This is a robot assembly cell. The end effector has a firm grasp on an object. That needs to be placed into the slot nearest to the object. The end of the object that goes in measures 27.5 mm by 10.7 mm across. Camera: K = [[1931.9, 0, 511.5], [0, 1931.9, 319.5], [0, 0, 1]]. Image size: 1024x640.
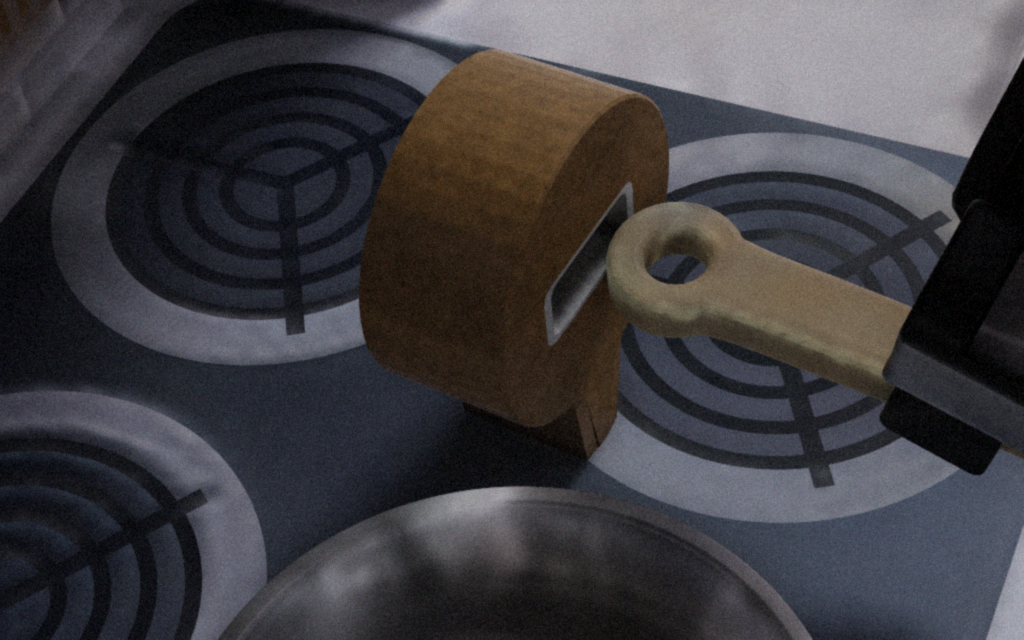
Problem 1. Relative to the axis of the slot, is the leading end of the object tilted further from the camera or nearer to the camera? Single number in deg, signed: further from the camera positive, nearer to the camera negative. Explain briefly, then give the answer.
If it were straight, the object would be seen about 69° from end-on
It's seen about 72° from end-on
Its back end leans 72 - 69 = 3° further from the camera, so its leading end points nearer to the camera
Answer: -3

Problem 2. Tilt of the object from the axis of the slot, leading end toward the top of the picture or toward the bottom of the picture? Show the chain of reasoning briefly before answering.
Leading end at (615, 244)
50 mm back along its center line: (846, 338)
If it were straight, that would be at (848, 326)
The difference has a component of 11.6 px toward the bottom of the picture
At about 5.26 px/mm, that's 11.6 / 5.26 = 2.2 mm
Its back end leans asin(2.2 / 50) = 3° that way, so its leading end points toward the top of the picture
Answer: Up

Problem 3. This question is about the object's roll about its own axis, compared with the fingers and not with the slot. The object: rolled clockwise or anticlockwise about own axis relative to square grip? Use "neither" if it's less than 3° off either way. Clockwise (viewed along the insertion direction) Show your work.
Across its leading end, its midline runs from (600, 266) to (629, 222)
Square in the fingers, that would run from (600, 264) to (629, 224)
So it's rolled about 7° anticlockwise
Answer: Anticlockwise

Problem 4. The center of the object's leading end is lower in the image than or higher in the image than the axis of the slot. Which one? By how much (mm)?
5.2 mm higher

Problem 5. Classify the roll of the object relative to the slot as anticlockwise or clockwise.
Anticlockwise

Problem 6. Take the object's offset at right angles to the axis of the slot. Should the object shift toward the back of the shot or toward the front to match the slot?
Toward the front

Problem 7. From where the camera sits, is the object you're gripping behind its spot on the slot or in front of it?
Behind

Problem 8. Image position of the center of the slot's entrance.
(590, 263)

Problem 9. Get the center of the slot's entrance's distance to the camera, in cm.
38.0 cm

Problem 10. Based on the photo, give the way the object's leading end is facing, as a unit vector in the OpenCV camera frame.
[-0.86, -0.37, 0.34]

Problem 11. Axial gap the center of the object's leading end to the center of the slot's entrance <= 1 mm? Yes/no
Yes

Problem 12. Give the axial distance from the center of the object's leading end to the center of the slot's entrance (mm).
0.8

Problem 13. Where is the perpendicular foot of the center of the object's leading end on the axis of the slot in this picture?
(594, 264)
